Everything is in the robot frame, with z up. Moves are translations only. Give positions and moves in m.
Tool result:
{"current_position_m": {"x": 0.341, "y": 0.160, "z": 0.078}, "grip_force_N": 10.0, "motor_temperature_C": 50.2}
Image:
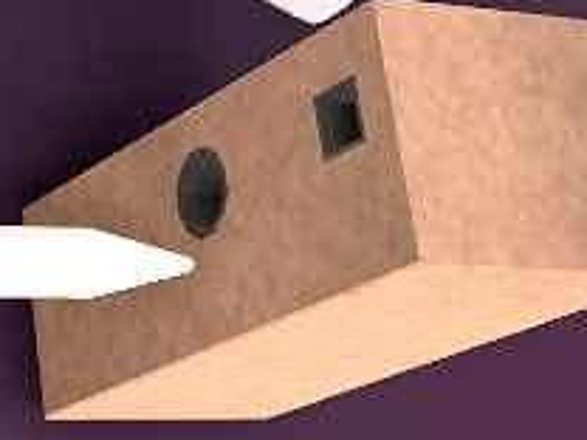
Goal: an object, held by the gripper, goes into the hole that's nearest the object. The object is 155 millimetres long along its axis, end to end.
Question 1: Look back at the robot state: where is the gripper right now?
{"x": 0.341, "y": 0.160, "z": 0.078}
